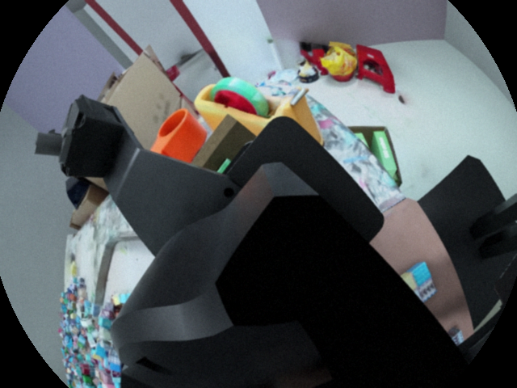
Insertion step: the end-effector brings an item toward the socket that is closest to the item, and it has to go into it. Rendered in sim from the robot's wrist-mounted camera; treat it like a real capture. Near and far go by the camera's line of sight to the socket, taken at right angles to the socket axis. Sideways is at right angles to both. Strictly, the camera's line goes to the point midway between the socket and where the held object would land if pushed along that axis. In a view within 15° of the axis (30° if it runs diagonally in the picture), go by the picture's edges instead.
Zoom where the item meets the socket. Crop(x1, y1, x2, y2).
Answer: crop(180, 110, 280, 210)
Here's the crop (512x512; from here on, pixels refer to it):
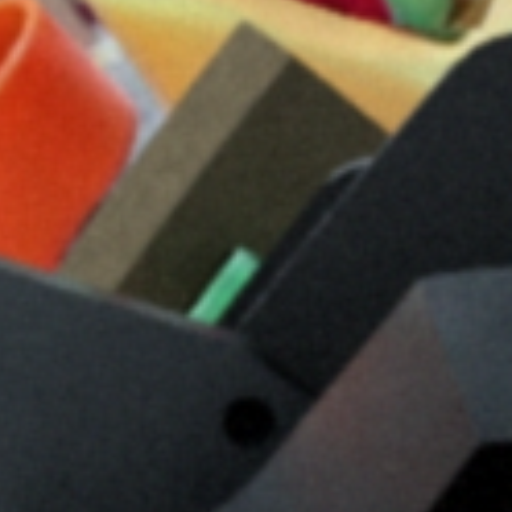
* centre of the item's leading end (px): (235, 300)
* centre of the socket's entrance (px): (231, 311)
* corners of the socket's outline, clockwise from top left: (227, 250), (296, 287), (234, 366), (162, 337)
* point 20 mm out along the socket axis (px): (279, 370)
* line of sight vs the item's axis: 59.0 deg
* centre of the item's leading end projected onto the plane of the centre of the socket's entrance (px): (216, 278)
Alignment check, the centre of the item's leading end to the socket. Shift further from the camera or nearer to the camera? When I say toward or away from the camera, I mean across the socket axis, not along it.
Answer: further
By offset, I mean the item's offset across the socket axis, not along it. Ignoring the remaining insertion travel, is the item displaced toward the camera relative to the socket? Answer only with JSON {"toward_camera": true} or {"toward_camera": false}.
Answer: {"toward_camera": true}
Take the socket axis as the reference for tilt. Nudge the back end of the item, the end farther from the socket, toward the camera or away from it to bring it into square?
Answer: Toward the camera
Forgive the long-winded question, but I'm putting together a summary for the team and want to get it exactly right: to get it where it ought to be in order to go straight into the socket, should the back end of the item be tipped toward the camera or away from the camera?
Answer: Toward
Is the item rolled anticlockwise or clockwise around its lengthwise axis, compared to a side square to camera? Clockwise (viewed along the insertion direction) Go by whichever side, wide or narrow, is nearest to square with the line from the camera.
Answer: anticlockwise
